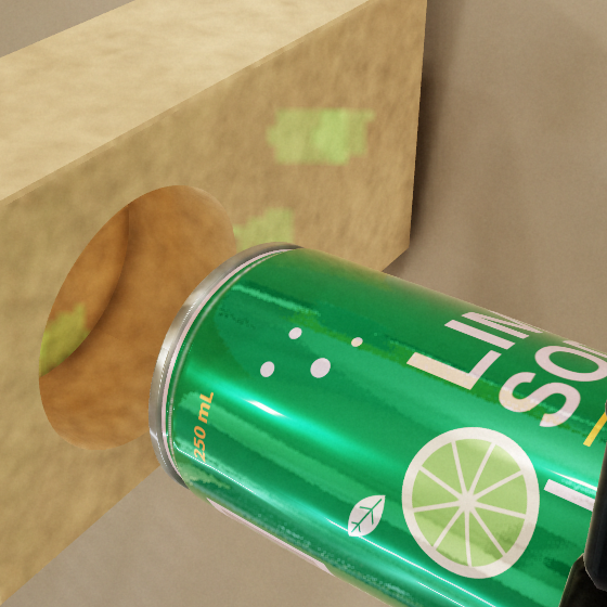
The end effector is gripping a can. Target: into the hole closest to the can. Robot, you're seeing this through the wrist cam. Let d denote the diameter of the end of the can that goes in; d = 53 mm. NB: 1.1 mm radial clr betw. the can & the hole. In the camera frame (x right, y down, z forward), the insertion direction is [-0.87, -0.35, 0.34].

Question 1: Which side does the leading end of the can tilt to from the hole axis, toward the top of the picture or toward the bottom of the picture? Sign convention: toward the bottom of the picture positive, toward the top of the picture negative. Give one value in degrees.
0.4
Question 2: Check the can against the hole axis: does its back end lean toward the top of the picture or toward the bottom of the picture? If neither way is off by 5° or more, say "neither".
neither
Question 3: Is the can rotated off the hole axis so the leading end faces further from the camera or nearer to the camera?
Further
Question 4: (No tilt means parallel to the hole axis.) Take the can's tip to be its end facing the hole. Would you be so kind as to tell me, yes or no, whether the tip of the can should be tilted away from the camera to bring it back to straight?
No
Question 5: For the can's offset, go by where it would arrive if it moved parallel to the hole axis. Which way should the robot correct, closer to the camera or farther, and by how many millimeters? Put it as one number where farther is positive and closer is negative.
-5 mm
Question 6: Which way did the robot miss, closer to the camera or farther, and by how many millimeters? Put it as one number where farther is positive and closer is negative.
+5 mm
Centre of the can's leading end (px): (247, 366)
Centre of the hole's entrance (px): (147, 319)
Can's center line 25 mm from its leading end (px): (348, 412)
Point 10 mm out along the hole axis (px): (187, 338)
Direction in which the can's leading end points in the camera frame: [-0.82, -0.31, 0.48]
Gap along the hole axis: 21 mm
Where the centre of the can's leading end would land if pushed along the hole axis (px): (160, 326)
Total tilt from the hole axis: 8.6°
